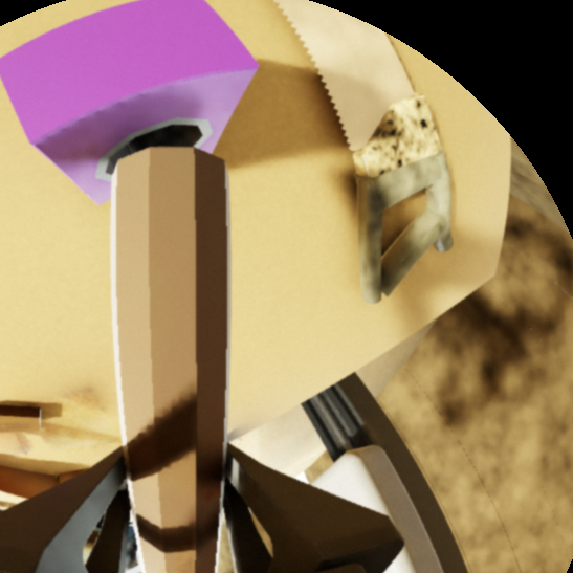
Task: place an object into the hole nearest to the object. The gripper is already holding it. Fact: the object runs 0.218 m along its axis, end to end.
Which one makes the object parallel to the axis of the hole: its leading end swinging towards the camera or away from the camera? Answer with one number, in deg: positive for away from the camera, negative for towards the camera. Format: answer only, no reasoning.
-12
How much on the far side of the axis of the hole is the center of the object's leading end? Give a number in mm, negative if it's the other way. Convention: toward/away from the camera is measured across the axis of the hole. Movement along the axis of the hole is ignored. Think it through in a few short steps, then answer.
Leading end at (170,171), hole at (154,151)
Gap along the axis ≈ 14.6 mm
Pushed straight in, it lands at (151,136)
Its miss has a component of 14.8 px towards the camera
Scale that way ≈ 1.06 px/mm
Offset = 14.8 / 1.06 = 14.0 mm
Answer: -14.0
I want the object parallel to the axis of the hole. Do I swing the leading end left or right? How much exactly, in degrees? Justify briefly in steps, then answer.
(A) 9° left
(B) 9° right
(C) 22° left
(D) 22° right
Leading end at (170,171)
50 mm back along its center line: (172,326)
If it were straight, that would be at (233,311)
The difference has a component of 59.7 px left
At about 3.18 px/mm, that's 59.7 / 3.18 = 18.8 mm
Its rear end leans asin(18.8 / 50) = 22° that way, so its leading end points right
Answer: C
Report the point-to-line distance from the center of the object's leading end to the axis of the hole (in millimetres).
14.1 mm
